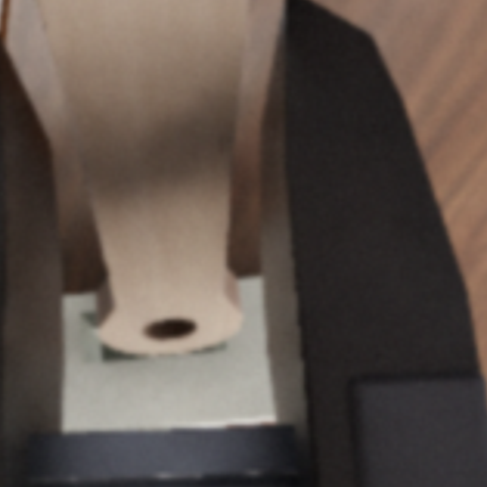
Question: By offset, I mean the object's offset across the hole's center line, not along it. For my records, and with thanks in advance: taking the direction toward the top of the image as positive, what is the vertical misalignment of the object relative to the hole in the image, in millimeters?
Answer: -1.8 mm

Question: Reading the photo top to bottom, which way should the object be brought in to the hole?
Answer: Toward the top

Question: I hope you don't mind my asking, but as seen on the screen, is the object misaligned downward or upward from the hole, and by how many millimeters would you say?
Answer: Downward, 1.8 mm

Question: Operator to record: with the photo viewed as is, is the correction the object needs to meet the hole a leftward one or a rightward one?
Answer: Leftward

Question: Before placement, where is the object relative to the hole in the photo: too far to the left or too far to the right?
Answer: It's too far to the right.

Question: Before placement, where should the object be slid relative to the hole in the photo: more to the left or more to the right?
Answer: It should be slid more to the left.

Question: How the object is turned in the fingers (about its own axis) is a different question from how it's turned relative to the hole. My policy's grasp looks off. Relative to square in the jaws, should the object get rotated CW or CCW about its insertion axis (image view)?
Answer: CW

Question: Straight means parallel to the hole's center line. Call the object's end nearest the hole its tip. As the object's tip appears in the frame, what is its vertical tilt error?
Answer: Tip tilted down

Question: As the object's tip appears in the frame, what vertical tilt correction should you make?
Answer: Tip tilted up
